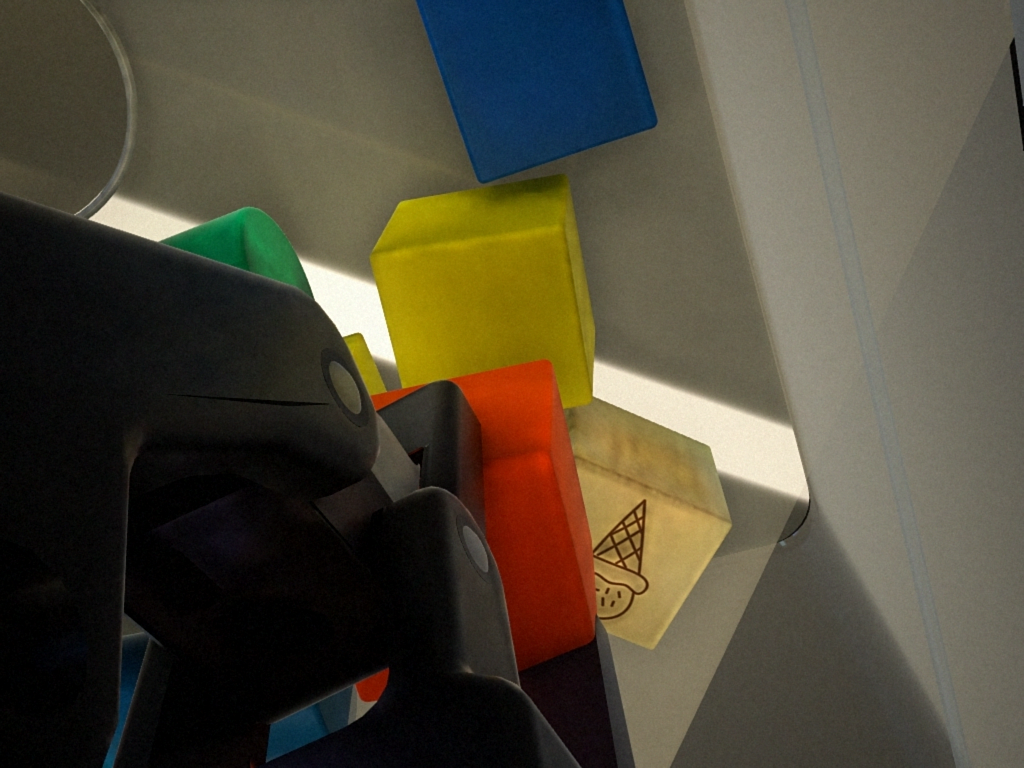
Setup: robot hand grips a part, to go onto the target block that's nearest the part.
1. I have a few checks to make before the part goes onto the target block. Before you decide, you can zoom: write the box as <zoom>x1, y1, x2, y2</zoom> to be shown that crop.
<zoom>80, 100, 710, 730</zoom>
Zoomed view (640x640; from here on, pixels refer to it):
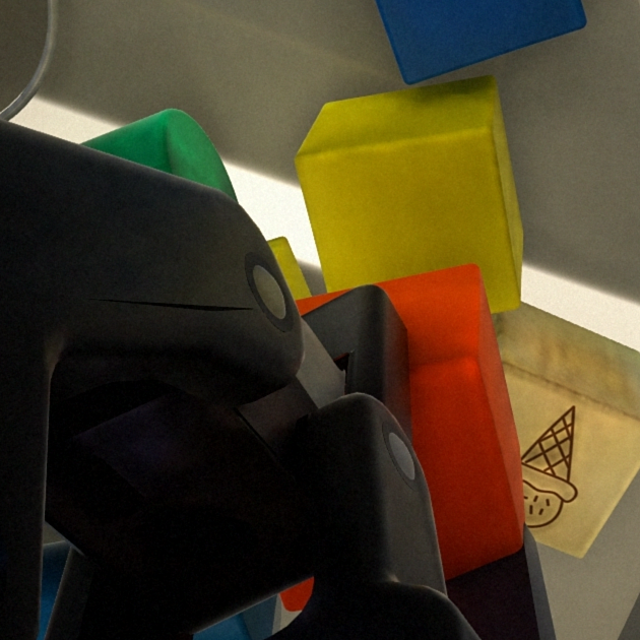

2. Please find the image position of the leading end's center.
(391, 378)

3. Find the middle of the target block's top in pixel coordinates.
(411, 237)

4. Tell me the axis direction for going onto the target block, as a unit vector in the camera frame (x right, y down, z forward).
[0.02, -0.42, 0.91]

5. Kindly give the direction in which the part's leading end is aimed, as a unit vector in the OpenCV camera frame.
[0.03, -0.41, 0.91]

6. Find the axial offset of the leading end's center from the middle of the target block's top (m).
0.0276

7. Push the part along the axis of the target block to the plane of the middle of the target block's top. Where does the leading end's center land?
(402, 291)

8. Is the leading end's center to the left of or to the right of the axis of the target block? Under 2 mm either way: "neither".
neither

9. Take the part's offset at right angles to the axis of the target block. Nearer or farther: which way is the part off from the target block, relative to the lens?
Farther

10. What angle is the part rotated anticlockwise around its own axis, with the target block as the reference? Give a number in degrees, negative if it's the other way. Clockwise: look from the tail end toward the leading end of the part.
3

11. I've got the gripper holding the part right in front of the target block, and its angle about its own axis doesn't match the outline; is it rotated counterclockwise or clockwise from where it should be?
It's rotated 3° counterclockwise from where it should be.

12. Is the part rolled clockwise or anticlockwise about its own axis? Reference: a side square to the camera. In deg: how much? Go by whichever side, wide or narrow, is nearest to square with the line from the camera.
21° anticlockwise
